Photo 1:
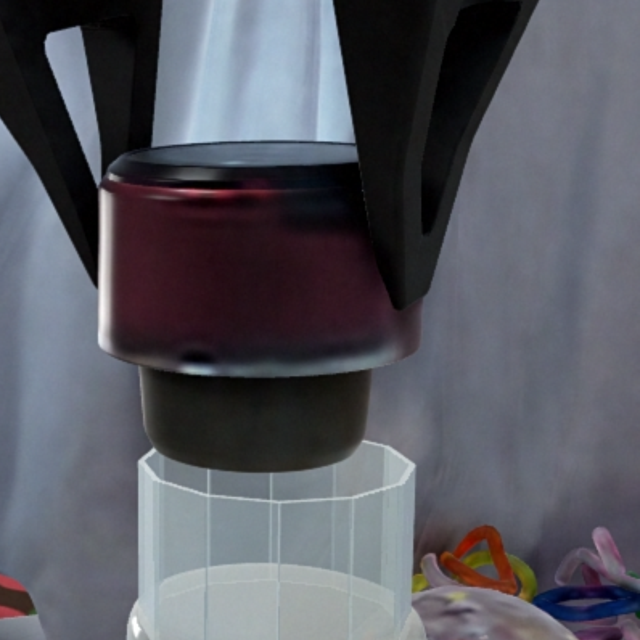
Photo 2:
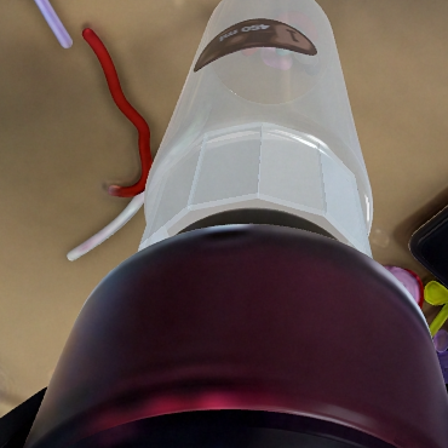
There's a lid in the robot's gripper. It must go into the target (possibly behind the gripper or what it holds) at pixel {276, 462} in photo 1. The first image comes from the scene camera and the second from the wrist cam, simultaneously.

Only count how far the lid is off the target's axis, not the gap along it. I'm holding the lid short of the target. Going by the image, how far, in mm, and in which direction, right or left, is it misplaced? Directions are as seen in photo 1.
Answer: 5 mm, left

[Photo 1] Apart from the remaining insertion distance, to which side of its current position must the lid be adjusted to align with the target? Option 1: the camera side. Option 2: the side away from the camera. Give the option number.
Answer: 2
